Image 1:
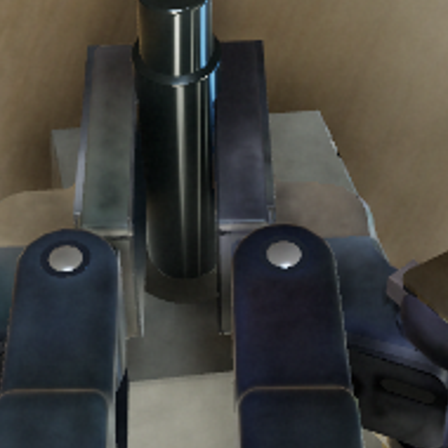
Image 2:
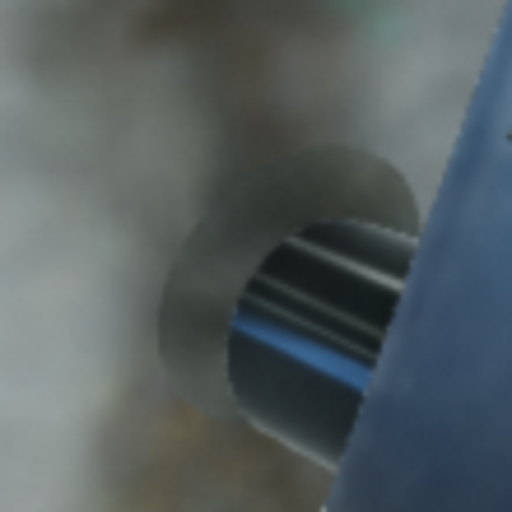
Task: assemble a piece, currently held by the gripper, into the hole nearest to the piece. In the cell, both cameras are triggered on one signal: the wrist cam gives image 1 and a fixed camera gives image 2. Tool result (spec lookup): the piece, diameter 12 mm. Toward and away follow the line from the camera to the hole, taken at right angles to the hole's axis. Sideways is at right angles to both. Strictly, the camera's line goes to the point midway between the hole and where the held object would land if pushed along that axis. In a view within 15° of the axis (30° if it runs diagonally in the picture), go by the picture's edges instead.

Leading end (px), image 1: (186, 248)
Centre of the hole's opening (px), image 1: (182, 266)
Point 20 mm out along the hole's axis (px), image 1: (188, 166)
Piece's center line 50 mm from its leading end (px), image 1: (175, 21)
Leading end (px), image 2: (313, 330)
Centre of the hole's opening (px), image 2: (291, 293)
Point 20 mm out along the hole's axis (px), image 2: (499, 497)
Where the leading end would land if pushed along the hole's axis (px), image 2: (283, 300)
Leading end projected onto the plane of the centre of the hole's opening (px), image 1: (185, 264)

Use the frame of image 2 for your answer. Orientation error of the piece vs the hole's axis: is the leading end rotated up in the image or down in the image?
Down

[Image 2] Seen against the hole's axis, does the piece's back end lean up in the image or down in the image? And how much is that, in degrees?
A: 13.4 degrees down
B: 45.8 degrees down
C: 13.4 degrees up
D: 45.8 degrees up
C
